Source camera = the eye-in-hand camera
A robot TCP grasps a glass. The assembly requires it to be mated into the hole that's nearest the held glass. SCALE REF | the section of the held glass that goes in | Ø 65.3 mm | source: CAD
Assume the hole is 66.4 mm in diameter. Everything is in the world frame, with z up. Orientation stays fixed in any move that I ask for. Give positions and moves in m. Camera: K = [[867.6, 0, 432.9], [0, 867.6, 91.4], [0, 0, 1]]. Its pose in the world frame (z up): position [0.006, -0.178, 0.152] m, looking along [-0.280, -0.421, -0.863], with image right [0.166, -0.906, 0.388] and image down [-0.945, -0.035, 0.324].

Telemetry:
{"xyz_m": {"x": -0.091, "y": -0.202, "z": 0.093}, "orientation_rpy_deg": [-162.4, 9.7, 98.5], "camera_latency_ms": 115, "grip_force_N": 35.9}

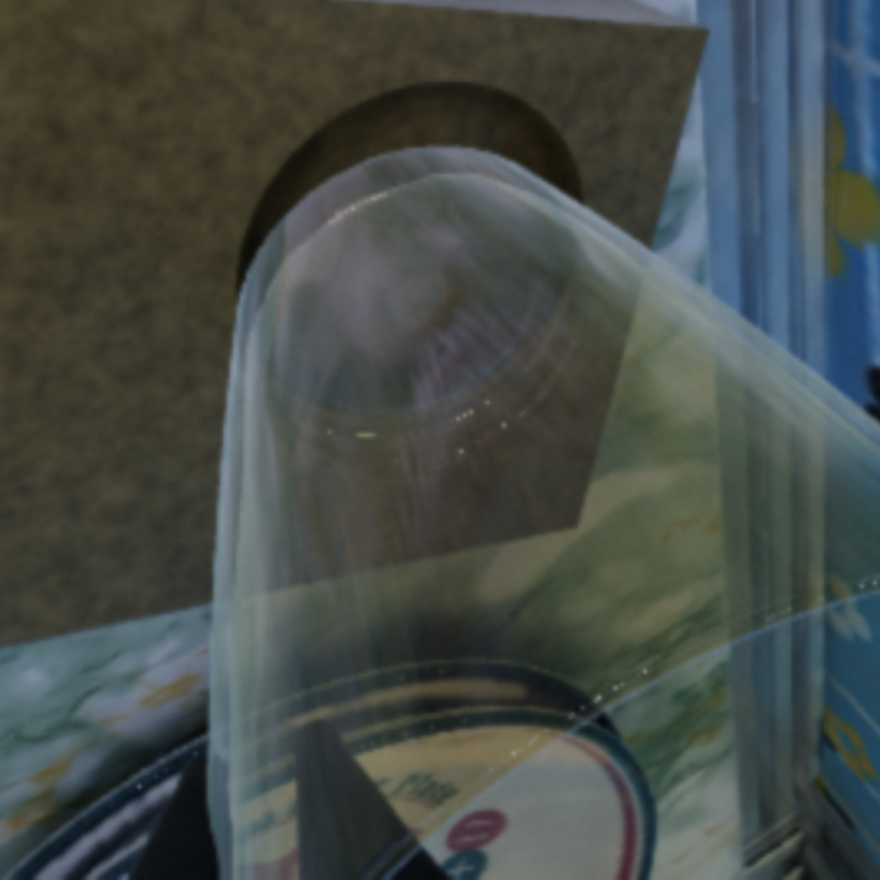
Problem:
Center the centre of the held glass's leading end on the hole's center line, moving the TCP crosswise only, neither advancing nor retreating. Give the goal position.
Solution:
{"x": -0.085, "y": -0.205, "z": 0.093}
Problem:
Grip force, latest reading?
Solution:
35.9 N
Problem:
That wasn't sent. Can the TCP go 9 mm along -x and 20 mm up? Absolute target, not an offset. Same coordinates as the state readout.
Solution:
{"x": -0.100, "y": -0.202, "z": 0.113}
